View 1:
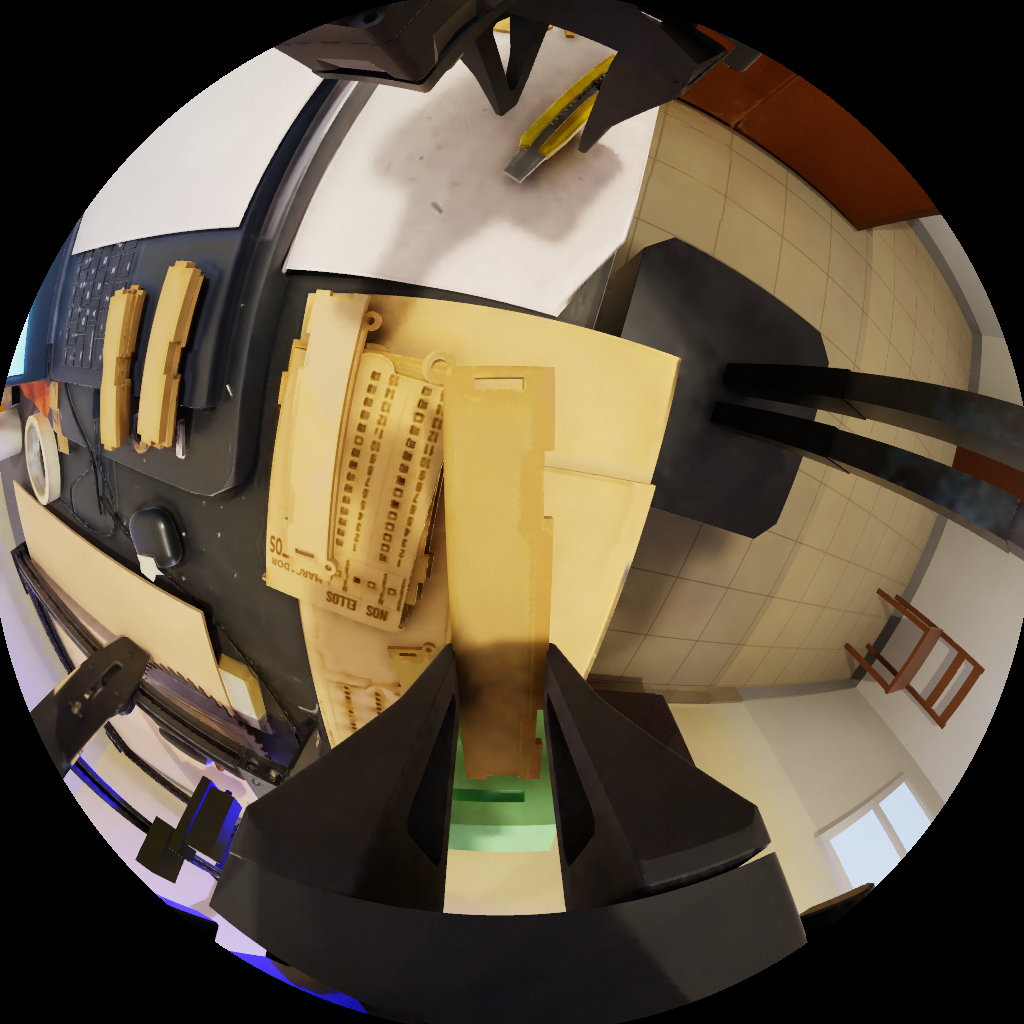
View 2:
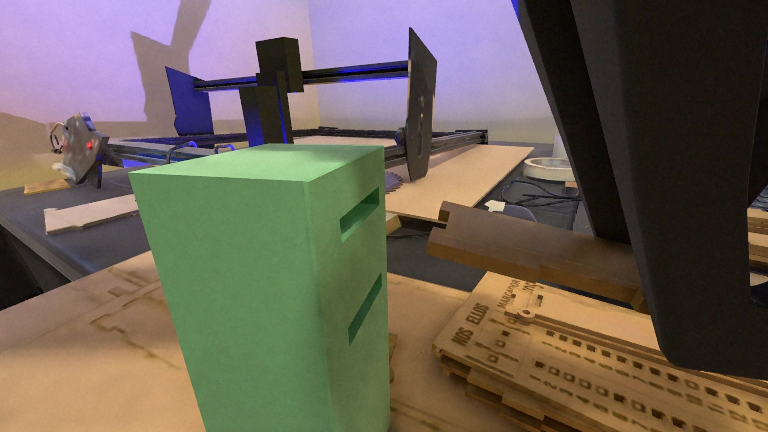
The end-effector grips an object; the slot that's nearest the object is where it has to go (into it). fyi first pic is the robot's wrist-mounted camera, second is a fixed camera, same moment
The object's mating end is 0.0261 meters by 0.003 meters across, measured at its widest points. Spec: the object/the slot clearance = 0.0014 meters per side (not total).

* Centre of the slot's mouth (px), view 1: x=488, y=795
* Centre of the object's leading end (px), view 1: x=502, y=776
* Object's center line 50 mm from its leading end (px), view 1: x=500, y=670
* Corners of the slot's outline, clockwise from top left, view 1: x=453, y=788, x=525, y=789, x=525, y=802, x=451, y=800
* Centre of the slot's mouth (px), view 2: x=362, y=210
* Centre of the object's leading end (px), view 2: x=435, y=222
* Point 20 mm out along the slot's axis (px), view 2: x=441, y=216
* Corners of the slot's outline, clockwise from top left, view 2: x=339, y=219, x=379, y=186, x=379, y=204, x=341, y=244
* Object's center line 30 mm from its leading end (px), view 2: x=579, y=259
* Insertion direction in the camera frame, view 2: [-0.96, -0.07, 0.27]
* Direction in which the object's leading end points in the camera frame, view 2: [-0.95, -0.24, 0.21]
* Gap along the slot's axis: 19 mm
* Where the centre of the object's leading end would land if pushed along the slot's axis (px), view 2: x=354, y=216
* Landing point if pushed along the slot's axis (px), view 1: x=503, y=797

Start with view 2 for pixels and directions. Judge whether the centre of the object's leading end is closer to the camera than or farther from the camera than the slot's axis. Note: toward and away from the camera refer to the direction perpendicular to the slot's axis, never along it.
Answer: Closer

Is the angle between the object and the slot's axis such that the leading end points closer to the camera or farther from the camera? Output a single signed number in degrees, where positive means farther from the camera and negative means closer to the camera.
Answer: -3

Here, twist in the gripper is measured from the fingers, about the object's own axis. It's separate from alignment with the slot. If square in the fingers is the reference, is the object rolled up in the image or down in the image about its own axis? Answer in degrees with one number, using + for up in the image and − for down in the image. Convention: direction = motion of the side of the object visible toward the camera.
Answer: 1

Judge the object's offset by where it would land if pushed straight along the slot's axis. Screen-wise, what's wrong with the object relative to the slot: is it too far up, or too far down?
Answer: It's too far down on the screen.

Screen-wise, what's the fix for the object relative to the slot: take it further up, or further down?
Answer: Take it further up on the screen.

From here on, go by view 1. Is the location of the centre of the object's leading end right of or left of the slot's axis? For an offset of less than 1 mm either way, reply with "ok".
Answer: Right

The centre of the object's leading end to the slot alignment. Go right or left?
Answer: Left

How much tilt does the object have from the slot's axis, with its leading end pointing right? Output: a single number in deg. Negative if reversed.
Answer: -1

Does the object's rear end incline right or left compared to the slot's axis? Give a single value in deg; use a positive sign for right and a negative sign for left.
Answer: 1
